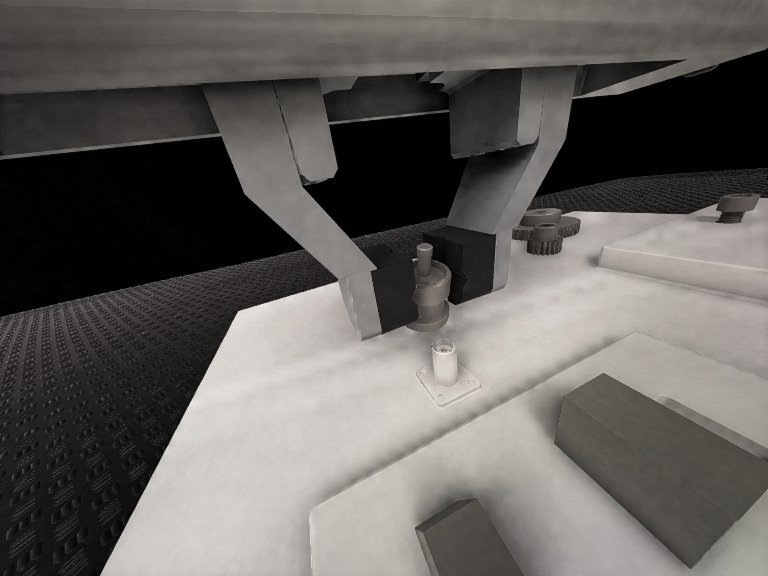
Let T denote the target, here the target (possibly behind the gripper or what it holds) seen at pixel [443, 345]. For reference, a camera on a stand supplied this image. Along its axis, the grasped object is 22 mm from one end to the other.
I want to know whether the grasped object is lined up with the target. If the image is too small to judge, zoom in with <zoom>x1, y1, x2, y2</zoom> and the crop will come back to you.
<zoom>360, 220, 570, 430</zoom>
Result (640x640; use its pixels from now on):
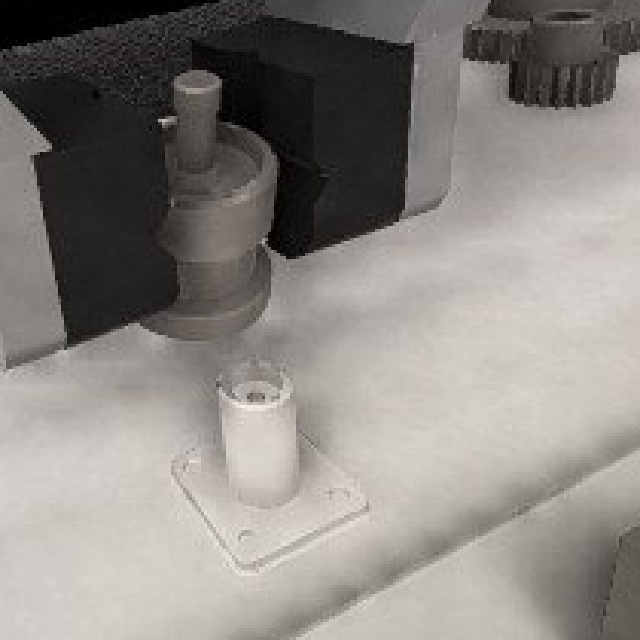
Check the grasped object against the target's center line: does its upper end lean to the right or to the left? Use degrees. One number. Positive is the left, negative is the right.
-7
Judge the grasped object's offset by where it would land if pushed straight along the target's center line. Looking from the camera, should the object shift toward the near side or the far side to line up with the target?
Far side
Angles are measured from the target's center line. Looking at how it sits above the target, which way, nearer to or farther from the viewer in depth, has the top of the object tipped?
Toward the viewer
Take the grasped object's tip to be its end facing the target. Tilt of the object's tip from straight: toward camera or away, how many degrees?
Away, 12°
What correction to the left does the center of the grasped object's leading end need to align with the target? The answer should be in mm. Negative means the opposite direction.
-5
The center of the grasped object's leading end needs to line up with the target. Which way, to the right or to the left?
right
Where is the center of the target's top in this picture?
(254, 382)
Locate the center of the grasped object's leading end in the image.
(191, 287)
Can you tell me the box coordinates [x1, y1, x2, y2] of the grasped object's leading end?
[115, 238, 269, 345]
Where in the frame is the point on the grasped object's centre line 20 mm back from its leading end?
(196, 104)
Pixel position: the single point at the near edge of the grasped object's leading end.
(192, 345)
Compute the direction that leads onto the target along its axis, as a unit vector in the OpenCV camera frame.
[0.18, 0.90, 0.41]
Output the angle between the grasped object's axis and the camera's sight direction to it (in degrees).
46 degrees
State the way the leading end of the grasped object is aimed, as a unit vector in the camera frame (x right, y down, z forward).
[0.08, 0.80, 0.60]
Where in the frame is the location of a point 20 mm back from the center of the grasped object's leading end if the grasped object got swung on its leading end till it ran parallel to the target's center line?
(166, 87)
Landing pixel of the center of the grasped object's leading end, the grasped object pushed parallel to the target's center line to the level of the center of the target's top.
(208, 422)
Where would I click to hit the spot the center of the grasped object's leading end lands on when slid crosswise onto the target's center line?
(242, 251)
